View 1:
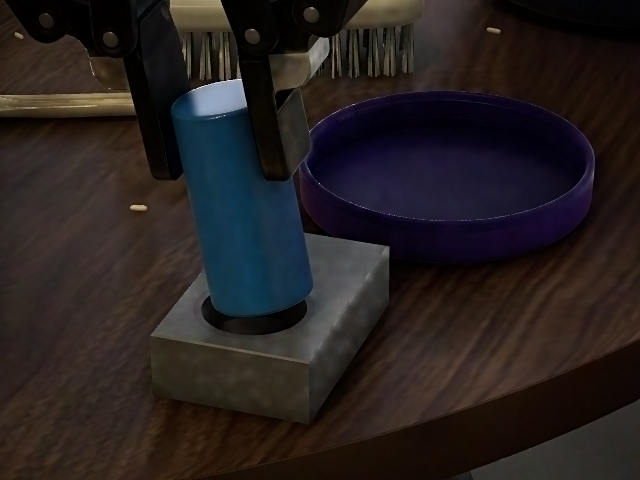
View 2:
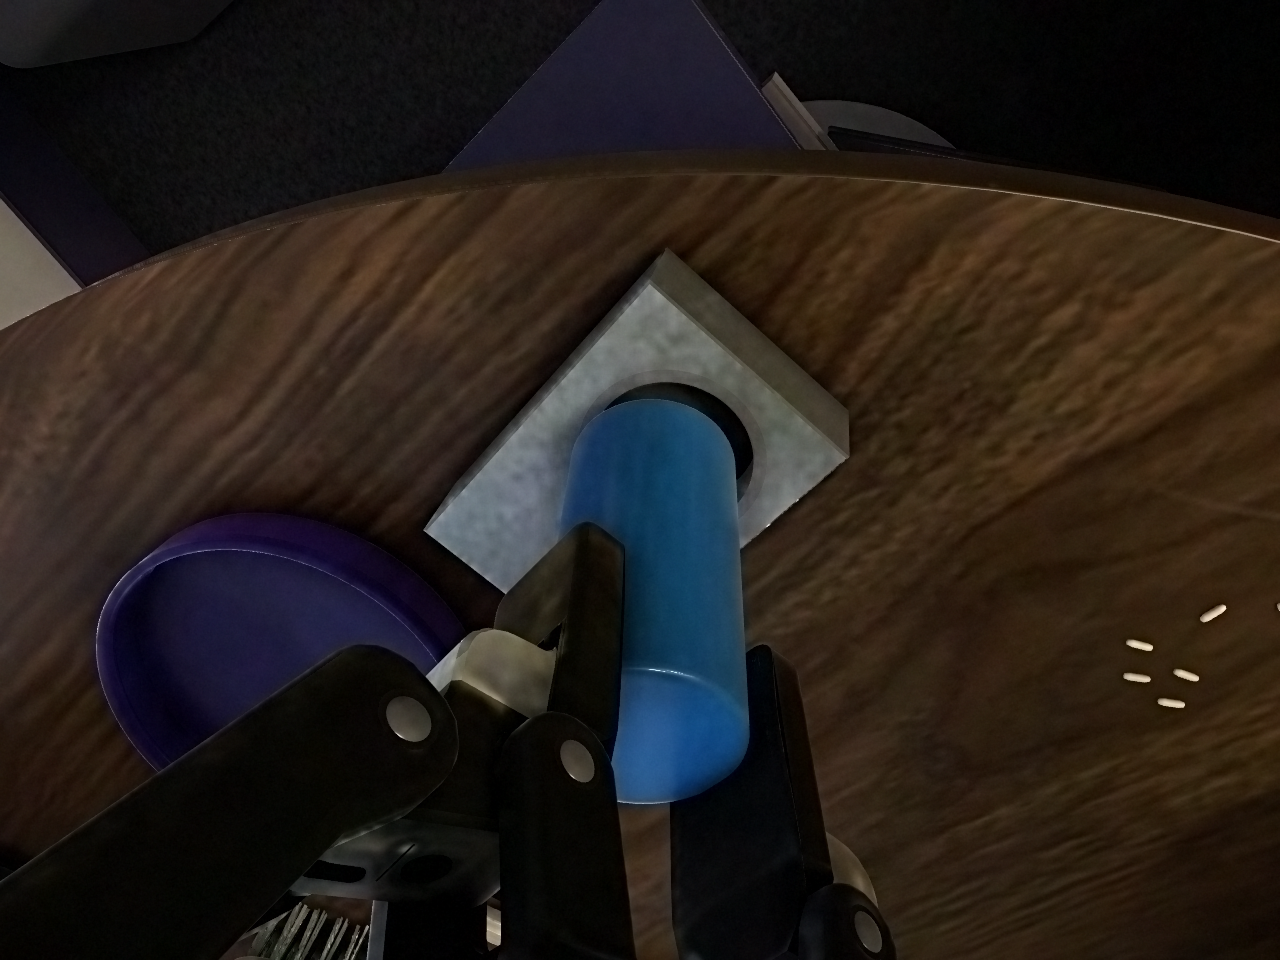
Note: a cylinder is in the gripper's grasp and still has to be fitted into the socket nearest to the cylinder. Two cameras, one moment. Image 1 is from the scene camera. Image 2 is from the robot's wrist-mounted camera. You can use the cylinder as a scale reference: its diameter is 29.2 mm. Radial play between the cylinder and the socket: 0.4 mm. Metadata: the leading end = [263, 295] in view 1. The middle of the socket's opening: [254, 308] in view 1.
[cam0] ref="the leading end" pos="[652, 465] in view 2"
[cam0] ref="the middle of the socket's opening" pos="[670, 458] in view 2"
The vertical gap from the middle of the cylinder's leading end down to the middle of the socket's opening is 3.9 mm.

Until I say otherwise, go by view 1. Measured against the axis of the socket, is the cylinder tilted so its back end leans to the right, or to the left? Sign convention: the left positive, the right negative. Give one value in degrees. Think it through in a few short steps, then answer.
Leading end at [263, 295]
50 mm back along its center line: [229, 131]
If it were straight, that would be at [260, 135]
The difference has a component of 31.1 px to the left
At about 3.66 px/mm, that's 31.1 / 3.66 = 8.5 mm
Its back end leans asin(8.5 / 50) = 10° that way, so its leading end points to the right
So: +10
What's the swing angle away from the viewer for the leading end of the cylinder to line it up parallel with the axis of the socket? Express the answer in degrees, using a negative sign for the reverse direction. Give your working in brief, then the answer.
If it were straight, the cylinder would be seen about 60° from end-on
It's seen about 67° from end-on
Its back end leans 67 - 60 = 7° away from the viewer, so its leading end points toward the viewer
So: +7
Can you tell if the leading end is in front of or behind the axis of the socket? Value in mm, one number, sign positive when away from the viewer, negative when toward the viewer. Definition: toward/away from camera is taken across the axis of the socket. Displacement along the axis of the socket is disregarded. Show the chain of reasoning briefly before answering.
View 1: leading end at [263, 295], socket at [254, 308]
View 2: leading end at [652, 465], socket at [670, 458]
Let g be the gap along the axis, d the offset away from view 1's camera, and s the offset to the right in view 1
s ≈ 2.6 mm
In view 1 it looks 3.6 mm out along the axis: 0.87 g + 0.5 d = 3.6
In view 2 it looks 2.1 mm out along the axis: 0.48 g + 0.87 d - 0.07 s = 2.1
Solving: g = 3.9 mm, d = 0.5 mm
So: +0.5
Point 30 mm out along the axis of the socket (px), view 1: [252, 214]
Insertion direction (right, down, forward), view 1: [0.01, 0.88, 0.48]
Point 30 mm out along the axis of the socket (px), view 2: [642, 547]
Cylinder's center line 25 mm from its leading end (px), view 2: [647, 560]
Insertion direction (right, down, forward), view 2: [0.17, -0.48, 0.86]
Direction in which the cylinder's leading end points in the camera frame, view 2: [0.04, -0.61, 0.79]
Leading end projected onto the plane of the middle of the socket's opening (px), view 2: [656, 455]
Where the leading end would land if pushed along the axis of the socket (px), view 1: [263, 307]
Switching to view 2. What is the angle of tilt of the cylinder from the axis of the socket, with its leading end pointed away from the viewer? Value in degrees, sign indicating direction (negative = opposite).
-7
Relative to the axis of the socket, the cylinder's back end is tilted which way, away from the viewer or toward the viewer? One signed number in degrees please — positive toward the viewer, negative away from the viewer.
-7
